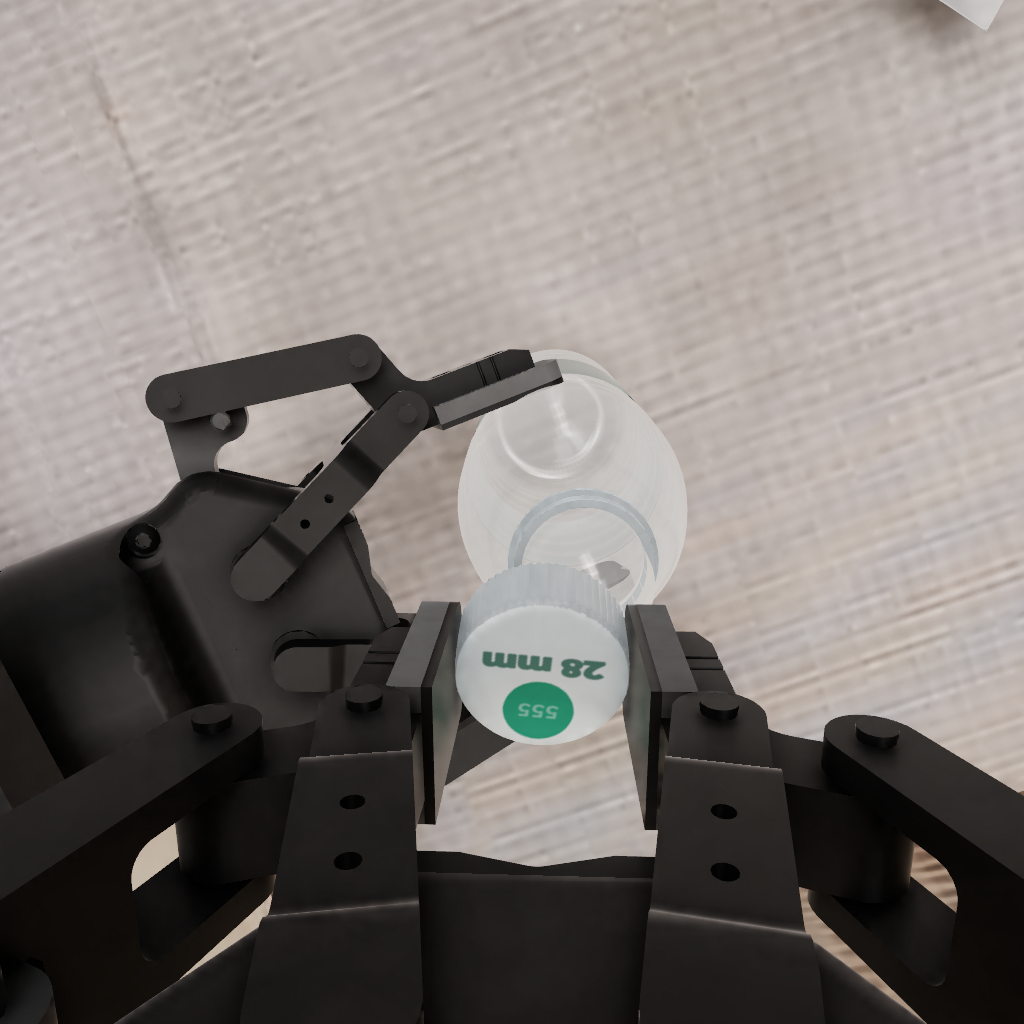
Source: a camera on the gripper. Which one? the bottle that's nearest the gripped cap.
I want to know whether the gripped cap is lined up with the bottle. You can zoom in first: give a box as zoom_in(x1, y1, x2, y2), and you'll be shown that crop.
zoom_in(320, 390, 740, 810)
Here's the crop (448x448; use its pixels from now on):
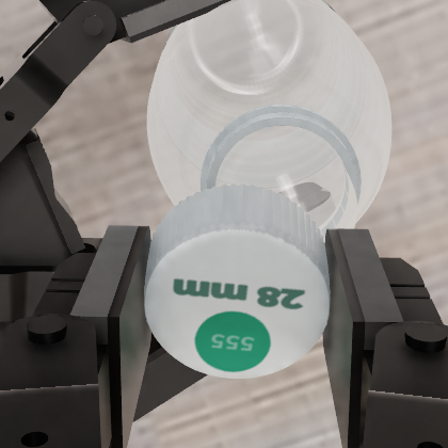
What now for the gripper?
Swing the gripped cap's tail end 3° right and 12° to the near side, pivoting on its leading end. Shift the gripped cap 9.7 mm right and 4.3 mm to the near side. Then slide it straight on.
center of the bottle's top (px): (286, 211)
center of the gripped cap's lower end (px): (237, 261)
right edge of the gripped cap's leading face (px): (327, 253)
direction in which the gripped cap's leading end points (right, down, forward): [0.04, -0.43, 0.90]
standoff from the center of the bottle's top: 10.9 mm
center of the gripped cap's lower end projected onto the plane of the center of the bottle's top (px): (236, 239)
